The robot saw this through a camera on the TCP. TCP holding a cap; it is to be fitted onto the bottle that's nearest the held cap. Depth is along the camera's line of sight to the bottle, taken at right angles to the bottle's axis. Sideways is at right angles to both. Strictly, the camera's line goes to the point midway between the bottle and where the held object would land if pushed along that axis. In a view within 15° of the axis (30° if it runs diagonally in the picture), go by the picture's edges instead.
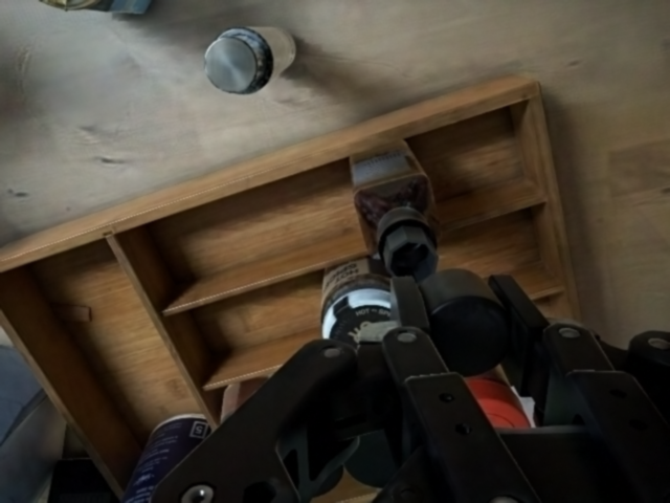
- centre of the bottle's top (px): (412, 263)
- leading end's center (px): (452, 305)
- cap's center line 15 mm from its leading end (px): (462, 329)
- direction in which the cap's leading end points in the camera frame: [-0.01, -0.38, 0.93]
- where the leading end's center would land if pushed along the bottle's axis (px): (427, 247)

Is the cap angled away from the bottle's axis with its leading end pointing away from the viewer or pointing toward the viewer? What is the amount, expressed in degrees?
1 degree away

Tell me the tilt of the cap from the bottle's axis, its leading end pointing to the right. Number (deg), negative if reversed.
-1

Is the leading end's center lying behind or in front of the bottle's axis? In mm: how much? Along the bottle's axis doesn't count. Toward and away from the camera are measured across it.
4.3 mm in front

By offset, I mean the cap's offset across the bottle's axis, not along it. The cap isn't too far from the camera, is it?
No, it isn't.
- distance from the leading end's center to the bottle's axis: 8.9 mm
